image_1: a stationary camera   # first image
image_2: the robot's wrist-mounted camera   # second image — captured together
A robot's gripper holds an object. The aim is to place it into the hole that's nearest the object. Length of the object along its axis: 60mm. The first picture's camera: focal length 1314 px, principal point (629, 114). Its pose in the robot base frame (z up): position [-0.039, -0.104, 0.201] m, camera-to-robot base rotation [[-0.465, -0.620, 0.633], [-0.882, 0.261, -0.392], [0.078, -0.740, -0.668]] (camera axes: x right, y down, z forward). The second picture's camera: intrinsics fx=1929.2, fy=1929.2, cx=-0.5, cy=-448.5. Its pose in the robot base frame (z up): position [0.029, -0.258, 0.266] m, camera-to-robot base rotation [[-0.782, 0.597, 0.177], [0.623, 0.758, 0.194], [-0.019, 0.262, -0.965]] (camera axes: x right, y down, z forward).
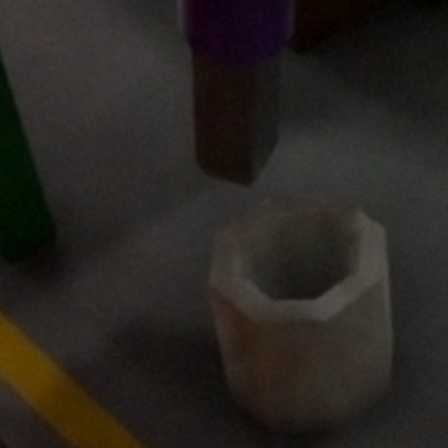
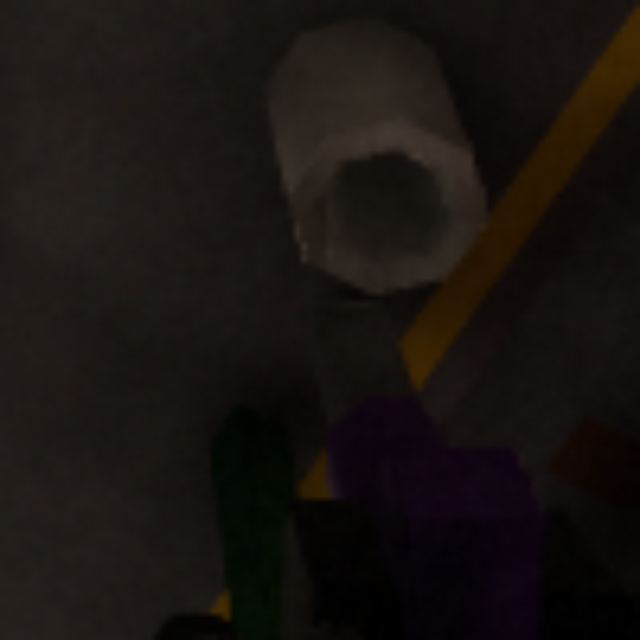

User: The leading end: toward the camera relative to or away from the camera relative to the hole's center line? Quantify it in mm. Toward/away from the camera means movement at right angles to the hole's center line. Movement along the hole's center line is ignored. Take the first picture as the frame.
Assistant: Away, 9.8 mm
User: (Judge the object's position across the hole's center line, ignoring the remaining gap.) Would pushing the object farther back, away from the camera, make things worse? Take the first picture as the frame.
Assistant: Yes
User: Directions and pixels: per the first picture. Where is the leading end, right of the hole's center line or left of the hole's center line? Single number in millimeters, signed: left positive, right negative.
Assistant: 5.9
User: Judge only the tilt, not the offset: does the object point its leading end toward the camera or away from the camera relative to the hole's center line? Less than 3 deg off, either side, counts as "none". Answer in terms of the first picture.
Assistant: Away
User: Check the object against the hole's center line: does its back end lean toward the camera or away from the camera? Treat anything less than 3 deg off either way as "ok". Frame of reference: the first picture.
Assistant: Toward
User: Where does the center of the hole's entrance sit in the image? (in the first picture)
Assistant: (298, 254)
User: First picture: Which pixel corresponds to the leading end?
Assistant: (238, 168)
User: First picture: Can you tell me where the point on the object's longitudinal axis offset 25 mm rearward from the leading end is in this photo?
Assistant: (236, 25)
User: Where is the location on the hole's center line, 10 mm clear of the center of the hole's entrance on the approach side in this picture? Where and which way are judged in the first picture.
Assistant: (291, 202)
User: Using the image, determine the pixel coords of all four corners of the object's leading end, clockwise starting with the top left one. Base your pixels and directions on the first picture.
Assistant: (223, 143), (273, 157), (252, 193), (202, 178)
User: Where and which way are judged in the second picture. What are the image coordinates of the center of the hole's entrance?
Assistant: (388, 209)
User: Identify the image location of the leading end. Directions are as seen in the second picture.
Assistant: (344, 325)
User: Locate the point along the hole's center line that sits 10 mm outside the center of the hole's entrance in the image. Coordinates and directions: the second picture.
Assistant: (404, 262)
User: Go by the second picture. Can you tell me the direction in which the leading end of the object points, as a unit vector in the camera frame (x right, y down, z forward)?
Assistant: [0.01, -0.14, 0.99]
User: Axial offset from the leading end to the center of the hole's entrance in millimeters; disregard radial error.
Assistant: 7.9 mm
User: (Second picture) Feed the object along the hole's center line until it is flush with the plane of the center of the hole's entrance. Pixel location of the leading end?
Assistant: (334, 281)
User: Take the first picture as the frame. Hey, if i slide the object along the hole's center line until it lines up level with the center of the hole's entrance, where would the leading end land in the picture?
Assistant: (245, 209)
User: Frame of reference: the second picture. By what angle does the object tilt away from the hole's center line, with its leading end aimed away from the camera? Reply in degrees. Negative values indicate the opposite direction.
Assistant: 7
